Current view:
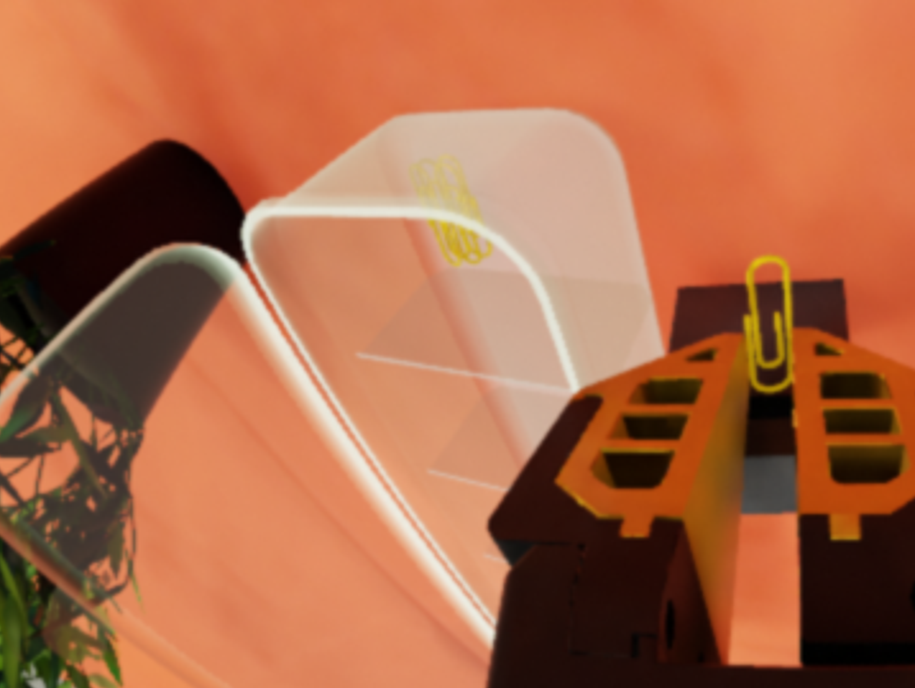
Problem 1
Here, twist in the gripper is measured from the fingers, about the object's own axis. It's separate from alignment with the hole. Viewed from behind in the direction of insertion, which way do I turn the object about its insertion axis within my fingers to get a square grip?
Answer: Clockwise
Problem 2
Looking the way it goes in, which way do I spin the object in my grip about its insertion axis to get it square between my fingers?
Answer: Clockwise
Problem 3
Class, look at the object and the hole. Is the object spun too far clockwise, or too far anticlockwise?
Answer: anticlockwise
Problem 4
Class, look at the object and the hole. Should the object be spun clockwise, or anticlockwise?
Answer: clockwise
